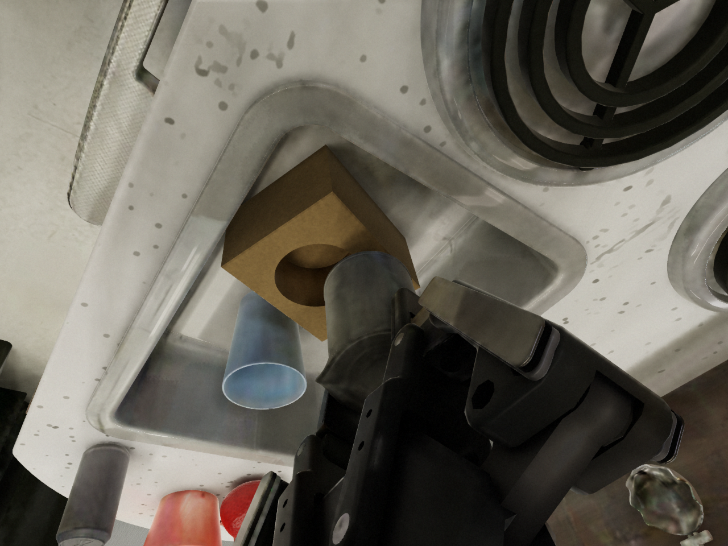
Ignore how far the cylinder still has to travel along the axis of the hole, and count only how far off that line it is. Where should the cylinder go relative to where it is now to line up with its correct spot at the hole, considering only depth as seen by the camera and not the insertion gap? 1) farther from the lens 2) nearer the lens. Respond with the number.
1
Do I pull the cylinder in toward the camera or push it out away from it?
Push it out away from the camera, 8.6 mm.
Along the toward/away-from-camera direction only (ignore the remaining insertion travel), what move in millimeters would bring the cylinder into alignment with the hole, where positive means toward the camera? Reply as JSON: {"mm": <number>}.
{"mm": -8.6}
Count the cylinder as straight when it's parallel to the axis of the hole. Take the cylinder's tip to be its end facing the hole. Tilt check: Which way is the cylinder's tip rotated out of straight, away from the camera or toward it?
The tip is rotated 14° away from the camera.
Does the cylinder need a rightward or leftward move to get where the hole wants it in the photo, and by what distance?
Leftward, 24.3 mm
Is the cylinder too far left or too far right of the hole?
right
